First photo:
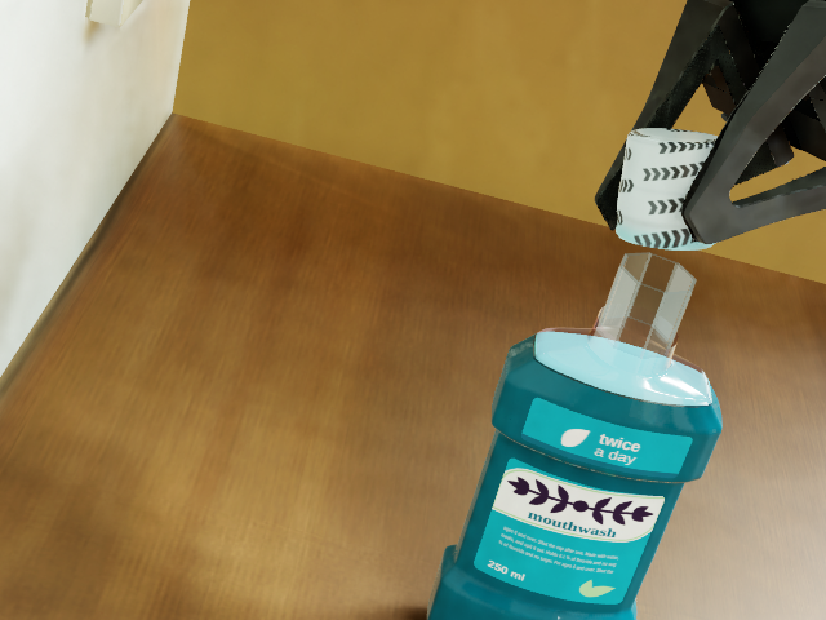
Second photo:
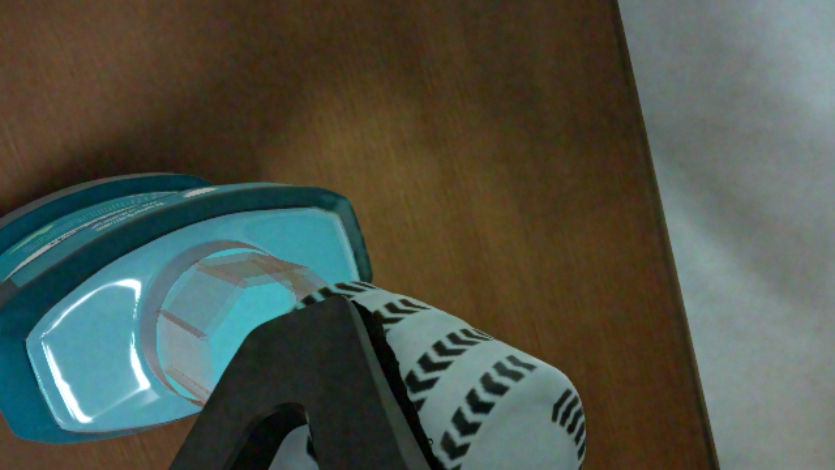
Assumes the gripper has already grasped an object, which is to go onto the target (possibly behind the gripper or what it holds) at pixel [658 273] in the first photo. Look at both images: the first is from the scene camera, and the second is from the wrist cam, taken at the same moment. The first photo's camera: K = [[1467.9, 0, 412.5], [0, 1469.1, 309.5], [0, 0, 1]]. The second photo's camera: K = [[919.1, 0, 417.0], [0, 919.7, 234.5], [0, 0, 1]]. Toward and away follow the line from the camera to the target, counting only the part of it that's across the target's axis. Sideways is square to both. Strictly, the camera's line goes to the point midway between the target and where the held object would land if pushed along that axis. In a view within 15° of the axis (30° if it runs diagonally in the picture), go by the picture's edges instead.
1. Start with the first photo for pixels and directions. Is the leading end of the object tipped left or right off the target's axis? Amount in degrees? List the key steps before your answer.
Leading end at (665, 239)
30 mm back along its center line: (675, 147)
If it were straight, that would be at (696, 157)
The difference has a component of 22.9 px left
At about 3.2 px/mm, that's 22.9 / 3.2 = 7.2 mm
Its back end leans asin(7.2 / 30) = 14° that way, so its leading end points right
Final answer: right, 14°

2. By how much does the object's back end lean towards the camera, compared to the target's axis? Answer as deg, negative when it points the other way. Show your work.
If it were straight, the object would be seen about 65° from end-on
It's seen about 78° from end-on
Its back end leans 78 - 65 = 13° farther from the camera, so its leading end points closer to the camera
Final answer: -13

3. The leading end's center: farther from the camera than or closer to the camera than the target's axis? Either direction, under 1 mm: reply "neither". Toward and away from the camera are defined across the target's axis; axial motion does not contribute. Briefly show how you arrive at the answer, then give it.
The first photo: leading end at (665, 239), target at (658, 273)
The second photo: leading end at (326, 390), target at (284, 354)
Let g be the gap along the axis, d the offset away from the first photo's camera, and s the offset to the right in the first photo
s ≈ -1.7 mm
In the first photo it looks 11.0 mm out along the axis: 0.9 g + 0.44 d = 11.0
In the second photo it looks 1.7 mm across the axis (down is positive): 0.79 d + 0.62 s = 1.7
Solving: g = 10.5 mm, d = 3.5 mm
Final answer: farther

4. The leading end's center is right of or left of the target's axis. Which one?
left
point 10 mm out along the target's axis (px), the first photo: (668, 246)
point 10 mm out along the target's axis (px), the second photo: (311, 368)
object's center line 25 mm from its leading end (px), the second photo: (455, 464)
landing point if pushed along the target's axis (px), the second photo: (297, 374)
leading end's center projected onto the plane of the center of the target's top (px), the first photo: (655, 266)
